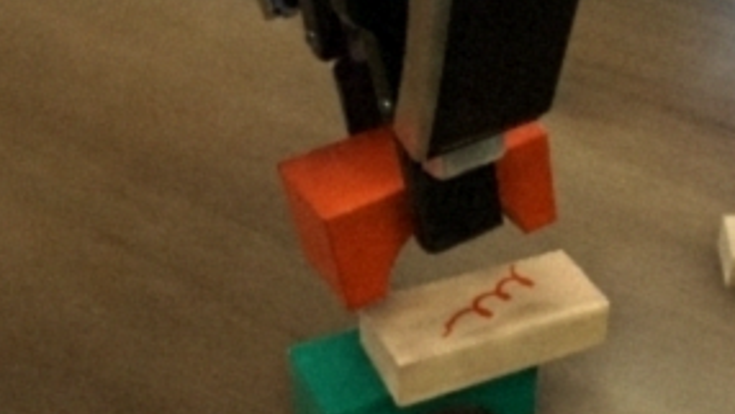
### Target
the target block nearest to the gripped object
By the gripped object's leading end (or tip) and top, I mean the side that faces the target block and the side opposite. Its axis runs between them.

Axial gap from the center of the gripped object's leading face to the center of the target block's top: 12.9 mm

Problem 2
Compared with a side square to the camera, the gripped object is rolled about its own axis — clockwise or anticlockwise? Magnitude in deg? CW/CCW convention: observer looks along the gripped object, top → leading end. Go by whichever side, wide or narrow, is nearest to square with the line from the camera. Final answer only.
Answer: Anticlockwise, 20.2 degrees

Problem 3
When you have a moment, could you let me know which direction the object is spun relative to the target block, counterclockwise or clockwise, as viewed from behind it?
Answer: Counterclockwise
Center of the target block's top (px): (488, 301)

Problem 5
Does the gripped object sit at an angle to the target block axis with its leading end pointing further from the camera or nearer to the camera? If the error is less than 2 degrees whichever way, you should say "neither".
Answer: Further

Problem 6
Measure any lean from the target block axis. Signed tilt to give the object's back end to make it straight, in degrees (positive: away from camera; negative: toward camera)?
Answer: +3.5°
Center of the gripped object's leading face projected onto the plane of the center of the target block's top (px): (433, 276)

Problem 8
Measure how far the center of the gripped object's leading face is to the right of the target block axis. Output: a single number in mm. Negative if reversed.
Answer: -14.5

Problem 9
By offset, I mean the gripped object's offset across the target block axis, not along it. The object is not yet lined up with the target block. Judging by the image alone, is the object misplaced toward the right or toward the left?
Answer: Toward the left

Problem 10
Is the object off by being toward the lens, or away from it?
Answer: Away from the lens, 11.2 mm.

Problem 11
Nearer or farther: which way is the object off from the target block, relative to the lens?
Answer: Farther
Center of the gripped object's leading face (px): (434, 238)
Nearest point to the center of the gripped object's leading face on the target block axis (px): (489, 262)
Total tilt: 9.6 degrees
